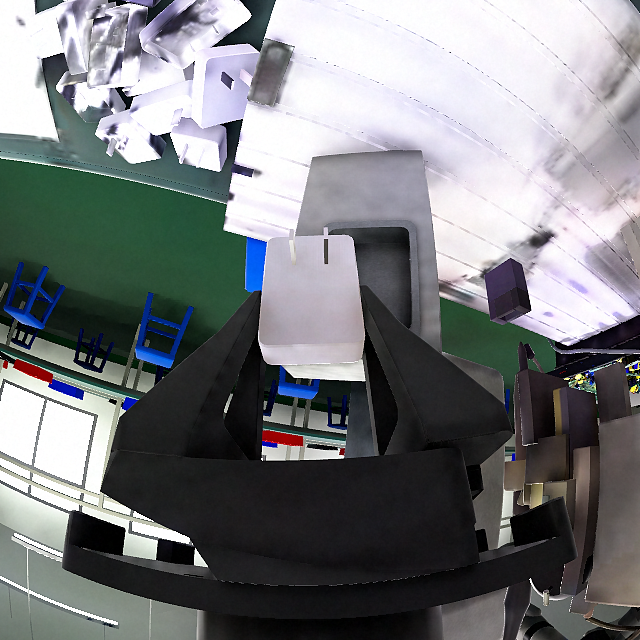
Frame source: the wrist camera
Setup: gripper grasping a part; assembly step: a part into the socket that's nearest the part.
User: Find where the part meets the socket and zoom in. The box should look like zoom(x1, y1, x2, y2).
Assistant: zoom(150, 120, 540, 510)
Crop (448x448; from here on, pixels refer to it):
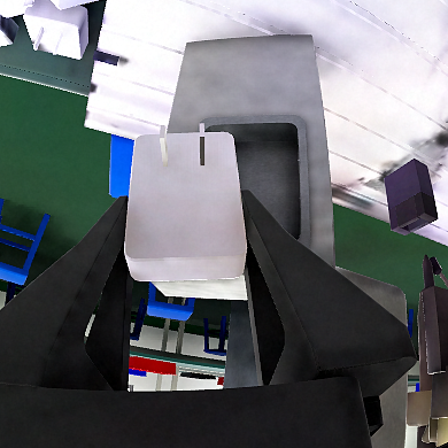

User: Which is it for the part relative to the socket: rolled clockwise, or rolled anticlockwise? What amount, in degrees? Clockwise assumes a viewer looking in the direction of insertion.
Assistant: 9 degrees anticlockwise

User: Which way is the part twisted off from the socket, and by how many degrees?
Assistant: Counterclockwise, 9°

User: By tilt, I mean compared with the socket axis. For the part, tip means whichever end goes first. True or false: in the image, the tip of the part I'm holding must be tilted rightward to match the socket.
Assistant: True

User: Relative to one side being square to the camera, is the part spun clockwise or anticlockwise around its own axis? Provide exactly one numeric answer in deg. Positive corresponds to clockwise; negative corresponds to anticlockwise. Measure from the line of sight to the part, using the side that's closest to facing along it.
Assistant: 2

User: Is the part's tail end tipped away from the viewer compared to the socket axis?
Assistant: yes

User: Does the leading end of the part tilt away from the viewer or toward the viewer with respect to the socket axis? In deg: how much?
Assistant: 3 degrees toward

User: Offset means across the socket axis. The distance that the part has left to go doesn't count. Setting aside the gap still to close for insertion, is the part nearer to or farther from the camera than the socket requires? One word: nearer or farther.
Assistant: nearer
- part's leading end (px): (185, 212)
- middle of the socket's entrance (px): (248, 176)
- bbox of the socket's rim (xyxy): [189, 122, 300, 243]
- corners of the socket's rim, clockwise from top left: (205, 125), (297, 122), (300, 243), (189, 241)
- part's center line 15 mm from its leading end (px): (184, 186)
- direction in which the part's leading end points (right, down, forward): [0.02, 0.53, 0.85]
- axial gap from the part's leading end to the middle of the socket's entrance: 10.7 mm
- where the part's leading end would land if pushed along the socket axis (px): (192, 225)
